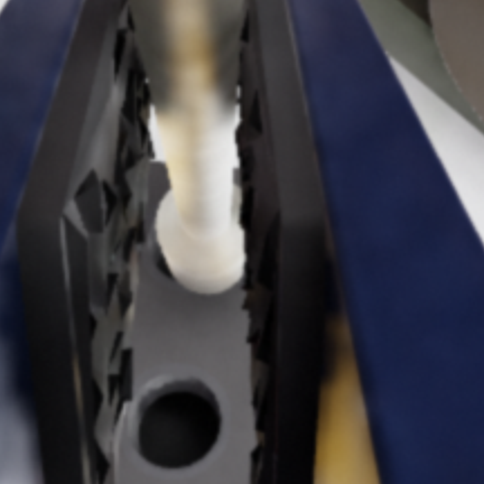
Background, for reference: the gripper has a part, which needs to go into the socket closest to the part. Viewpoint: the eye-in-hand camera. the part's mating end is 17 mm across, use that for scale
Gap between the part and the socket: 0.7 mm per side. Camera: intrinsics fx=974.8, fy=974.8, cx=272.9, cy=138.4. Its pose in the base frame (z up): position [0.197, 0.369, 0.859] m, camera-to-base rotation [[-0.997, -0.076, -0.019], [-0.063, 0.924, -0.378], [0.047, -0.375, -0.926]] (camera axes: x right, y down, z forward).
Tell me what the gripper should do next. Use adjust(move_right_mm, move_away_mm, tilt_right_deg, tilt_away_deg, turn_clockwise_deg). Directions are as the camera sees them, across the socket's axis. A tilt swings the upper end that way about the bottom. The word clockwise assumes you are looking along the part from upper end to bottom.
adjust(-3.1, 4.6, 1, 7, 0)
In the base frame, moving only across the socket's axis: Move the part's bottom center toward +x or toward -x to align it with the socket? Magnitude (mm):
+x, 3.9 mm
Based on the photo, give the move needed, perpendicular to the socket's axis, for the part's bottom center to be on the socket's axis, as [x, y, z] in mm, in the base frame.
[3.9, -4.0, 0.0]
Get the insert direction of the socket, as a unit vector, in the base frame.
[0.00, 0.00, -1.00]
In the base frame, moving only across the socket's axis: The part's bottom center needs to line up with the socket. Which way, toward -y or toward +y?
-y
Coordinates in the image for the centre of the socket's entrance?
(191, 240)
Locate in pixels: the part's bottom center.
(208, 252)
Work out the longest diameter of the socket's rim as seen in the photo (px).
88 px
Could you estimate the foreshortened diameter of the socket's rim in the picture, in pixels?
82 px
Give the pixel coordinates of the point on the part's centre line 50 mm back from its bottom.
(200, 208)
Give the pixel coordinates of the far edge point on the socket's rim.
(188, 199)
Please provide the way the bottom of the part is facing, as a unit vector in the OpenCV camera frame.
[-0.04, 0.25, 0.97]
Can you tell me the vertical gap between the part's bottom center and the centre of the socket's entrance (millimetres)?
5.8 mm
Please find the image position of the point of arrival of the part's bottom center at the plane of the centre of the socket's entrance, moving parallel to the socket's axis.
(208, 260)
